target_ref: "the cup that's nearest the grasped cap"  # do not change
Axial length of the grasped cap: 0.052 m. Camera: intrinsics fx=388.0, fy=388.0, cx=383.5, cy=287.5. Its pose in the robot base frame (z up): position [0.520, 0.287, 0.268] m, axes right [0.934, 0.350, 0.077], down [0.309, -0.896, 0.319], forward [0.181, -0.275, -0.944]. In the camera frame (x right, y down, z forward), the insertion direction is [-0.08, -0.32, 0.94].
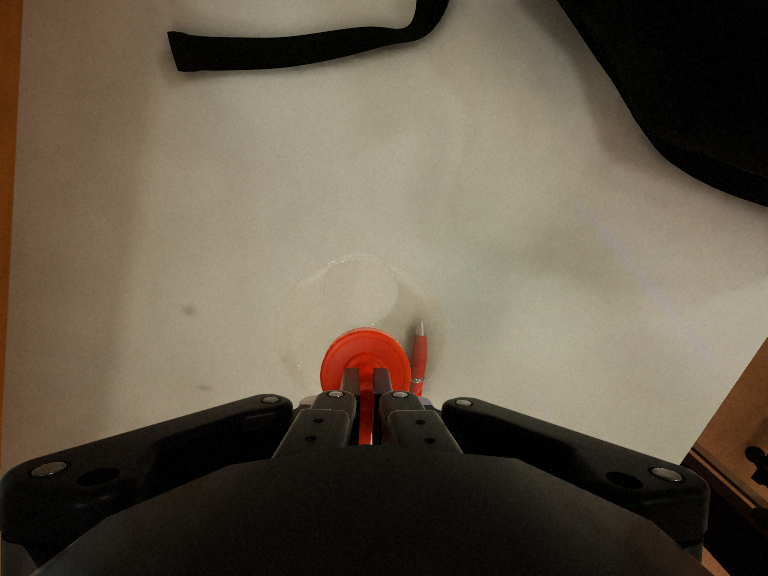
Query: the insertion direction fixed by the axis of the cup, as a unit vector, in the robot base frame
[0.00, 0.00, -1.00]
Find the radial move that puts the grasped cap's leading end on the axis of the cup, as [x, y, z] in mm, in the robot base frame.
[-2.7, 4.9, 0.0]
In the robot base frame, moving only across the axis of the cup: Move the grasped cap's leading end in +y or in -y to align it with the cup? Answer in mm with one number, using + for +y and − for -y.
4.9
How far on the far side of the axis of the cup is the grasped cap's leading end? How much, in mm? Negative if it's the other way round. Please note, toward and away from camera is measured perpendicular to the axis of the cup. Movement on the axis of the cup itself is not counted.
5.5
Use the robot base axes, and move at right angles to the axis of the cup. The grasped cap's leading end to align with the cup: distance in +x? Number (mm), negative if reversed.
-2.7
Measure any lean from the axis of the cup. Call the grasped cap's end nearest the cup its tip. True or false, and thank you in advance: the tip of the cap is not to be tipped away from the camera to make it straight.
True
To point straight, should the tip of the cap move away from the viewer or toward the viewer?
toward
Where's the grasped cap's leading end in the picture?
(365, 372)
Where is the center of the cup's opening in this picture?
(362, 340)
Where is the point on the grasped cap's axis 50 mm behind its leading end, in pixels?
(366, 402)
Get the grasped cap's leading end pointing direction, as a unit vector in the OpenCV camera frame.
[-0.06, 0.01, 1.00]
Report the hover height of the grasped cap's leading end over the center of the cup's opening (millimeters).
23.3 mm
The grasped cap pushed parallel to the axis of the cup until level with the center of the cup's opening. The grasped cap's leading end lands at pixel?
(364, 349)
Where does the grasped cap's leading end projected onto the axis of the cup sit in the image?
(363, 362)
